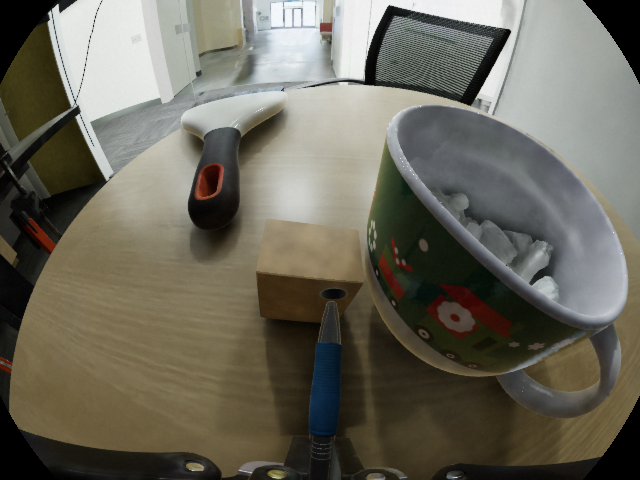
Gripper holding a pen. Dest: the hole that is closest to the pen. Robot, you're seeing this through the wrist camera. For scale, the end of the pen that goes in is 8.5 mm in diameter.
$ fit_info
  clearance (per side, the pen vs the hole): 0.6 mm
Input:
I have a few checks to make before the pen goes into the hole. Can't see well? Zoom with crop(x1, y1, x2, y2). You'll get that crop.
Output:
crop(260, 270, 380, 390)
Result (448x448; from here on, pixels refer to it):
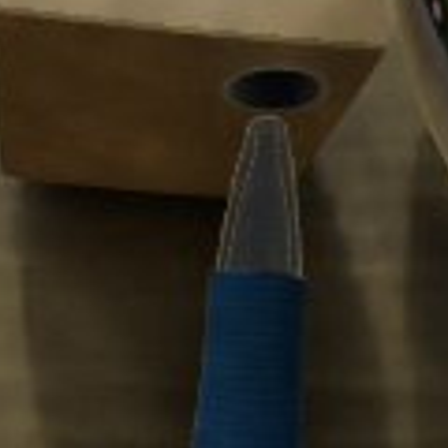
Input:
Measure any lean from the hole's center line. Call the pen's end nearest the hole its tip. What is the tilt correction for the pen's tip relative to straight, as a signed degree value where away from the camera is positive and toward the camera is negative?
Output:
+11°
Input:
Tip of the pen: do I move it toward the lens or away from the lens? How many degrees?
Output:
Away from the lens, 11°
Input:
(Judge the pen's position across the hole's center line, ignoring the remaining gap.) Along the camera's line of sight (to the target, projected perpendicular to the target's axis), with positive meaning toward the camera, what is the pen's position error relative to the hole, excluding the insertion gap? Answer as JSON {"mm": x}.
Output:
{"mm": -3.9}
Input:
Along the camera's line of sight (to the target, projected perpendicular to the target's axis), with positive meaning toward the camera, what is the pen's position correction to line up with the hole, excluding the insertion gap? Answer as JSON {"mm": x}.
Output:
{"mm": 3.9}
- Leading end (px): (268, 120)
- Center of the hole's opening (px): (275, 90)
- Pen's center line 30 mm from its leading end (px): (247, 396)
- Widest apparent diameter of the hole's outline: 92 px
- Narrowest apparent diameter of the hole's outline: 40 px
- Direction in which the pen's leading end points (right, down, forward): [0.08, -0.88, 0.47]
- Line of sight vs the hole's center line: 64°
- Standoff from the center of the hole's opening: 1.7 mm
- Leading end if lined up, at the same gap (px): (275, 104)
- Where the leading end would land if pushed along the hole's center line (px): (268, 106)
